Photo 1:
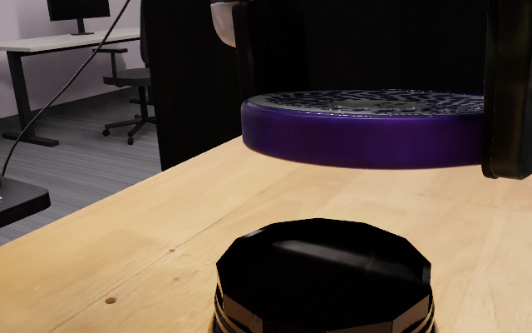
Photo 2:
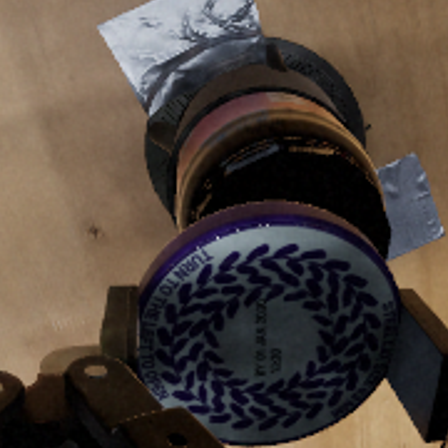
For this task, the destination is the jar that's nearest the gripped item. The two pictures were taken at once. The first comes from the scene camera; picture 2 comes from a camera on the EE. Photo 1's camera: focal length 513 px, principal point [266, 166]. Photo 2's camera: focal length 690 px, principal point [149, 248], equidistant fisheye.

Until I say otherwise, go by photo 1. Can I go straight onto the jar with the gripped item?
No. Swing the gripped item's rear end 6° to the near side, pivoting on its leading end. Shift the gripped item 1.3 cm left and 0.3 cm to the far side. Then slide it straight on.
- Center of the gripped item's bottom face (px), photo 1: [375, 140]
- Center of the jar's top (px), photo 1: [322, 262]
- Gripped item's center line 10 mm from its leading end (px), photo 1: [376, 99]
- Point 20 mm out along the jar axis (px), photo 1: [323, 196]
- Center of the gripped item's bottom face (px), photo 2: [263, 323]
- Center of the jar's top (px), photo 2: [293, 248]
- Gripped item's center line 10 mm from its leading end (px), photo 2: [270, 346]
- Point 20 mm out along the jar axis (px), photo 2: [304, 276]
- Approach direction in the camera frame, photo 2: [0.06, -0.37, 0.93]
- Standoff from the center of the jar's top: 3.7 cm
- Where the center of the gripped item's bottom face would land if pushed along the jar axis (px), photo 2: [252, 265]
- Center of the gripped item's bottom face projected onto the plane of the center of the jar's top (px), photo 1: [370, 270]
